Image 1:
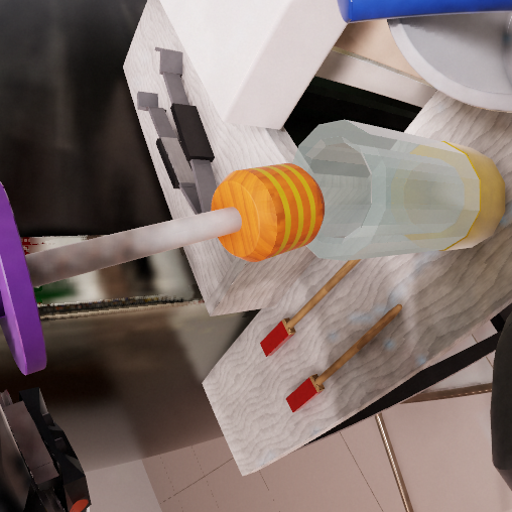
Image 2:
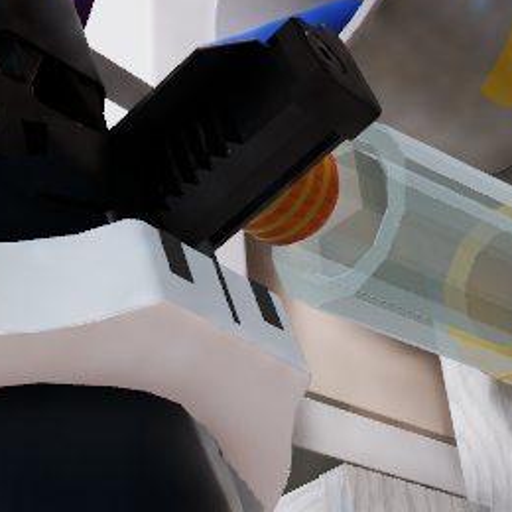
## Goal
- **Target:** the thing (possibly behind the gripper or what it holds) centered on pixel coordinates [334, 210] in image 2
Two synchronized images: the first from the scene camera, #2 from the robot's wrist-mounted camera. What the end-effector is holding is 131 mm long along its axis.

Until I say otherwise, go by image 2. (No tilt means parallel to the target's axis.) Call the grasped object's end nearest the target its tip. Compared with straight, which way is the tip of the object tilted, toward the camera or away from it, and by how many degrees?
Away from the camera, 10°
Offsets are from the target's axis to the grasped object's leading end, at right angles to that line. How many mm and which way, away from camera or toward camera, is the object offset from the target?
4.6 mm toward the camera.
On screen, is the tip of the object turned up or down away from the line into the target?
down
